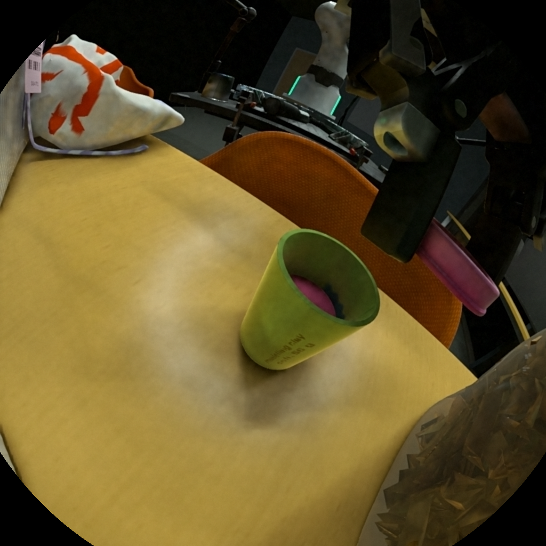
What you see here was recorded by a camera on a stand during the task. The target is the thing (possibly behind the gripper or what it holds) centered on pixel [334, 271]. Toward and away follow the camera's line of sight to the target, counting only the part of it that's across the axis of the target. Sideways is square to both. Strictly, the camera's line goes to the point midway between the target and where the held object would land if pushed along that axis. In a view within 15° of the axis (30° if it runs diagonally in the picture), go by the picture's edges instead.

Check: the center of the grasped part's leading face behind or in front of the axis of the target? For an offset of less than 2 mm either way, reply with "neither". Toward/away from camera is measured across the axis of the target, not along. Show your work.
Lower end at (440, 261), target at (334, 271)
Gap along the axis ≈ 26.5 mm
Pushed straight on, it lands at (392, 304)
Its miss has a component of 21.0 px away from the viewer
Scale that way ≈ 1.29 px/mm
Offset = 21.0 / 1.29 = 16.3 mm
=> Behind

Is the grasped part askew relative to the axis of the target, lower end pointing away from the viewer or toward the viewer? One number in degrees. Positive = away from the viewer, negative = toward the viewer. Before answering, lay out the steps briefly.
If it were straight, the grasped part would be seen about 79° from end-on
It's seen about 82° from end-on
Its top leans 82 - 79 = 3° away from the viewer, so its lower end points toward the viewer
=> -3

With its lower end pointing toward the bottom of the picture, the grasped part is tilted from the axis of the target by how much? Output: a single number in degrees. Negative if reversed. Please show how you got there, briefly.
Lower end at (440, 261)
10 mm back along its center line: (458, 240)
If it were straight, that would be at (459, 242)
The difference has a component of 1.8 px toward the top of the picture
At about 2.84 px/mm, that's 1.8 / 2.84 = 0.6 mm
Its top leans asin(0.6 / 10) = 3° that way, so its lower end points toward the bottom of the picture
=> 3
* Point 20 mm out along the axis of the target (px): (368, 230)
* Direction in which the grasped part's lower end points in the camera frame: [-0.40, 0.69, 0.61]
